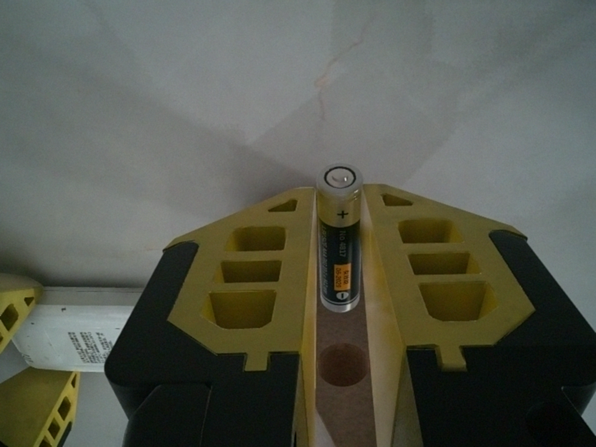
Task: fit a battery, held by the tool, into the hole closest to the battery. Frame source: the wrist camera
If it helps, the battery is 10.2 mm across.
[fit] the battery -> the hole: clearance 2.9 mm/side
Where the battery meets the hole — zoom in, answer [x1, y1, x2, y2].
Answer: [110, 107, 450, 447]
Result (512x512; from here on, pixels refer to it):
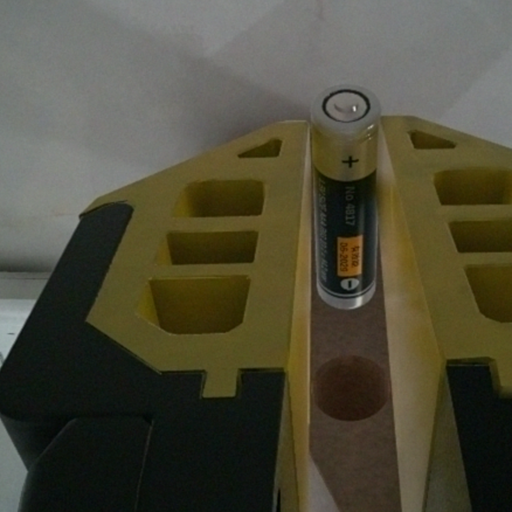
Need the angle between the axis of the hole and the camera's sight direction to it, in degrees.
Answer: 35.4
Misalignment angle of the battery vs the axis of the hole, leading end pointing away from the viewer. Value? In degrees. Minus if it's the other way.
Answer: 4.7
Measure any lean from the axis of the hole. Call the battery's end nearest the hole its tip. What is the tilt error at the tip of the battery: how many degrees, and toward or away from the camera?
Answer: 4.7° away from the camera
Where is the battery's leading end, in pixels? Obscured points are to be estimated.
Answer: (346, 287)
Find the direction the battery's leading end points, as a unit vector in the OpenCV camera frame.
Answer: [0.05, 0.68, 0.73]
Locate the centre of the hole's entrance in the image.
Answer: (350, 387)
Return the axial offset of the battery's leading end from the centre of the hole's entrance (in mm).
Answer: 34.1
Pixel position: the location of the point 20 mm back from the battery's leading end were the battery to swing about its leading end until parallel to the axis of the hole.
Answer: (342, 206)
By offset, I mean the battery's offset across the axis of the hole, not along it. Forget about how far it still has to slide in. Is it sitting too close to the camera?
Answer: Yes
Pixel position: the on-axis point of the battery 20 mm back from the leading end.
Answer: (346, 213)
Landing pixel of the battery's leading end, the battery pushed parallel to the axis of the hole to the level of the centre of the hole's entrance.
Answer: (351, 400)
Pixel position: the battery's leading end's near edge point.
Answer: (347, 311)
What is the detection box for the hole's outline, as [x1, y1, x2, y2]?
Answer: [310, 355, 389, 421]
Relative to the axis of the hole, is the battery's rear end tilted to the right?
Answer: Yes
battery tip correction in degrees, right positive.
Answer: 1.7
